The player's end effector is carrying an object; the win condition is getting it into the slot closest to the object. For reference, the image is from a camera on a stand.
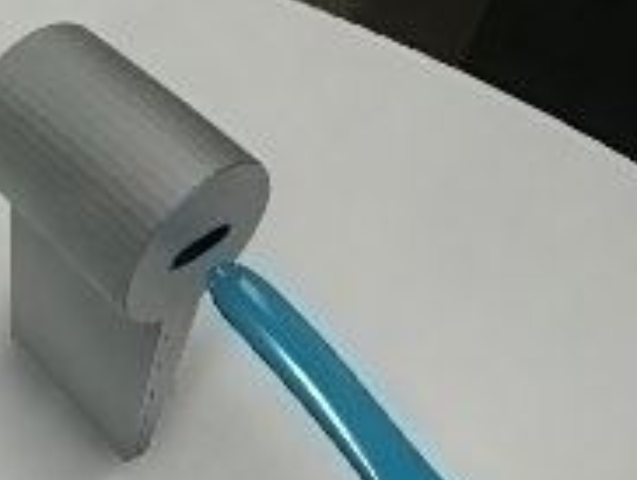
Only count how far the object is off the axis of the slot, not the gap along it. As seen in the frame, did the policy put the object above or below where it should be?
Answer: Below

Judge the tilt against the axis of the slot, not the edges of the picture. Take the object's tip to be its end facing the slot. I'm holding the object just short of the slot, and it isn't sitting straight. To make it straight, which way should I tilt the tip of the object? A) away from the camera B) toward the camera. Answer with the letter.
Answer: A

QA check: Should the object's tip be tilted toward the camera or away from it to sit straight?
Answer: The tip should be tilted 5° away from the camera.

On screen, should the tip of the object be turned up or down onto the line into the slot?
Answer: down

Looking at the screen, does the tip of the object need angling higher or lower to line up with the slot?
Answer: Lower

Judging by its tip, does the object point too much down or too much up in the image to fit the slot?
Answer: up
